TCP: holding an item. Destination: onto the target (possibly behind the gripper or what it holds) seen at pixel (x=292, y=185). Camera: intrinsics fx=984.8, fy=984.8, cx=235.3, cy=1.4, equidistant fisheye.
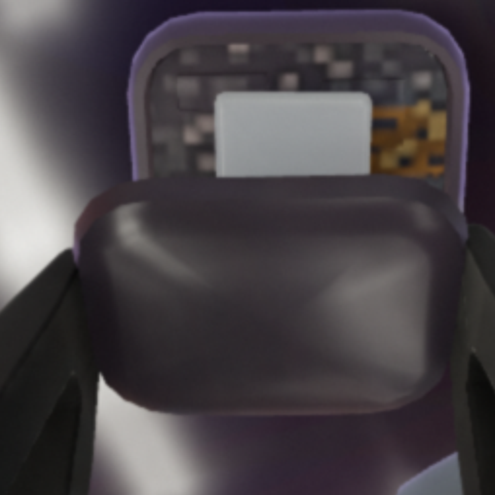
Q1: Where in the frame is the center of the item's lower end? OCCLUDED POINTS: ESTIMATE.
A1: [271, 298]
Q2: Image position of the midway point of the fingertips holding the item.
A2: [271, 278]
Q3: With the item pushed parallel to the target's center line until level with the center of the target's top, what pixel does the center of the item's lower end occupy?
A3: [275, 218]
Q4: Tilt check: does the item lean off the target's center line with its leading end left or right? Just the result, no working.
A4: left
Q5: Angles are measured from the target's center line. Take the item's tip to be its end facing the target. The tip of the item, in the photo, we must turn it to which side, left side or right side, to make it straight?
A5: right
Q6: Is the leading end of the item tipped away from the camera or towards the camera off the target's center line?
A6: towards
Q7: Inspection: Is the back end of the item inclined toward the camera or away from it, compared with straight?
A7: The back end is inclined 13° away from the camera.
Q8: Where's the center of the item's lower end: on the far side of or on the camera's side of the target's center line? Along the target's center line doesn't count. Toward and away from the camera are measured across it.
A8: far side
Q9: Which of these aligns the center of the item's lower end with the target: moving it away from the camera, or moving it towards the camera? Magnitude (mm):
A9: 5 mm towards
